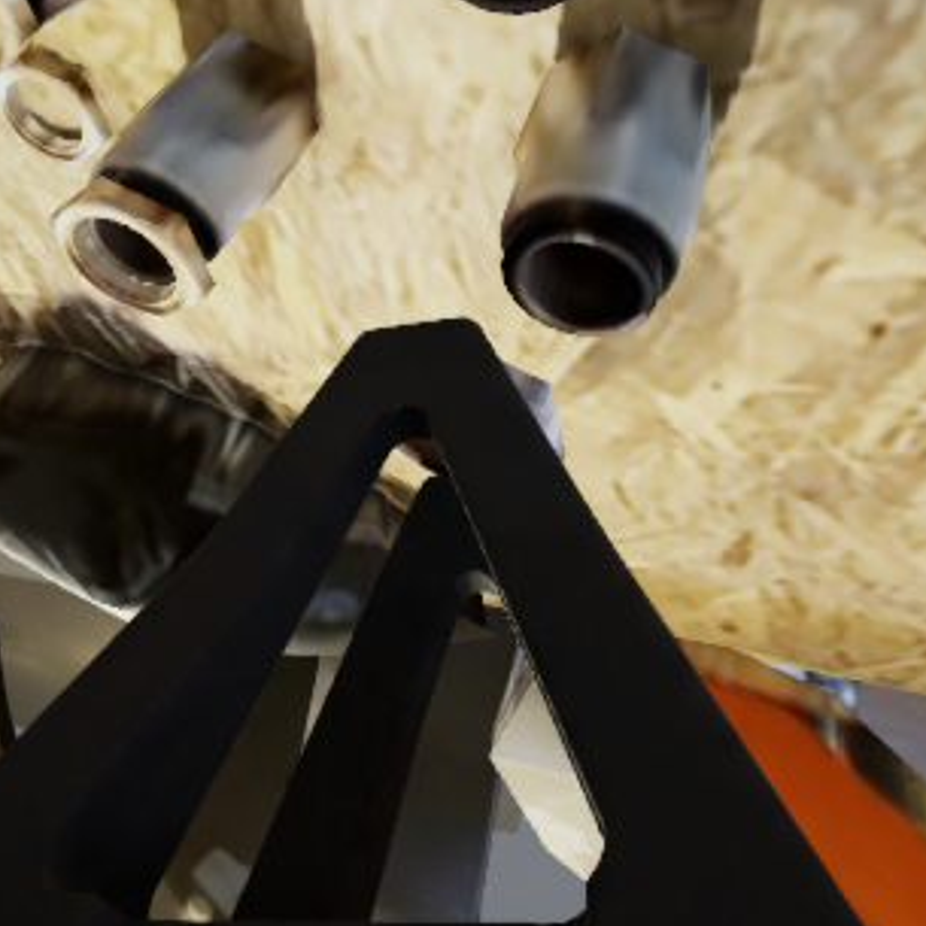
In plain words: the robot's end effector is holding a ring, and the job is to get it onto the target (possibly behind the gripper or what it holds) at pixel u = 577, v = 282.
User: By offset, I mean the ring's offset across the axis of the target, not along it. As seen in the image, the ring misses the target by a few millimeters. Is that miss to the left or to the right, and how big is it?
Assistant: To the left, 9 mm
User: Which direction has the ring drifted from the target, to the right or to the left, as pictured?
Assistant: It has drifted to the left.
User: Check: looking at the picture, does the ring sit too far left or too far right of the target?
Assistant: Too far left
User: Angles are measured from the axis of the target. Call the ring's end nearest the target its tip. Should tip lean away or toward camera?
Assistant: away
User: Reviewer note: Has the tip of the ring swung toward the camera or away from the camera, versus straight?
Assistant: The tip has swung 3° toward the camera.
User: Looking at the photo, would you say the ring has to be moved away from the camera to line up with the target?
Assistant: No
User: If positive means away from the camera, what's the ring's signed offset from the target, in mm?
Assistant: +10 mm
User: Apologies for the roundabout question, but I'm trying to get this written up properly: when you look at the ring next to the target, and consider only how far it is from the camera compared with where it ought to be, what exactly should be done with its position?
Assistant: Move it closer to the camera
